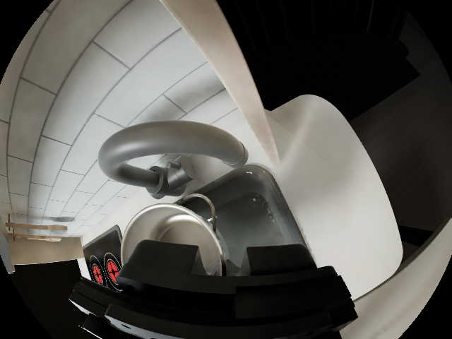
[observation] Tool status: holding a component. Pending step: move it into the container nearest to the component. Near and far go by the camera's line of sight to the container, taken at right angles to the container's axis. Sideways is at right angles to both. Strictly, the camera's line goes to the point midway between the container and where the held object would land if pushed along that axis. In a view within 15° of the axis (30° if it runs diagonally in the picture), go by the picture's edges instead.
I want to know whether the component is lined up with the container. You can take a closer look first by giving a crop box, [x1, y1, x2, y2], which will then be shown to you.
[60, 59, 340, 339]
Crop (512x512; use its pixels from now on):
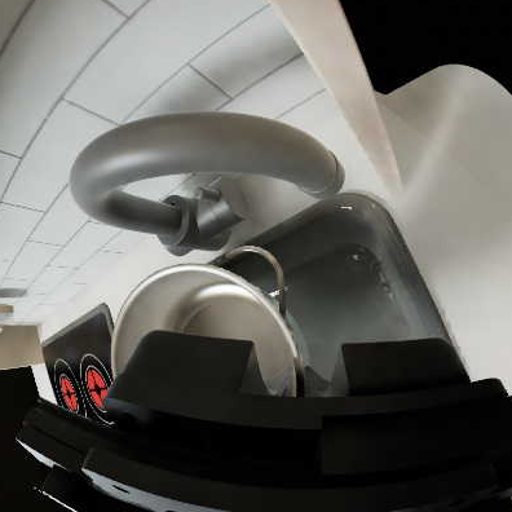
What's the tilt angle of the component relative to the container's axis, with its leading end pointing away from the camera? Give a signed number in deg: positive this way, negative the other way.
13
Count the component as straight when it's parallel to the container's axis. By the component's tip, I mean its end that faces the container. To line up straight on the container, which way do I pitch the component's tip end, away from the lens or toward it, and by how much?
Toward the lens, 13°
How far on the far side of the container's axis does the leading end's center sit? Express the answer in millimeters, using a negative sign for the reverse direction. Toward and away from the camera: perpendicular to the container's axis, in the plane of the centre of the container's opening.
8.9
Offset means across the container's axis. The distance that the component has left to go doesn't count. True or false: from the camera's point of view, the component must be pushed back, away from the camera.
False
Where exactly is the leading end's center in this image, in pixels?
[230, 361]
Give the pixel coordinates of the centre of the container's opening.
[264, 371]
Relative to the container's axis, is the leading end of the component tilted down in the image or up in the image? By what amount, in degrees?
1° down
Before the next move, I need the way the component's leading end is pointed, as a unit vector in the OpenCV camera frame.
[0.20, 0.33, 0.92]
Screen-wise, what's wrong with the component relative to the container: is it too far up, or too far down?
It's too far up on the screen.
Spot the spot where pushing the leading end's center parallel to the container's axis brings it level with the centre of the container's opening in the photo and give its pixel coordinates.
[243, 355]
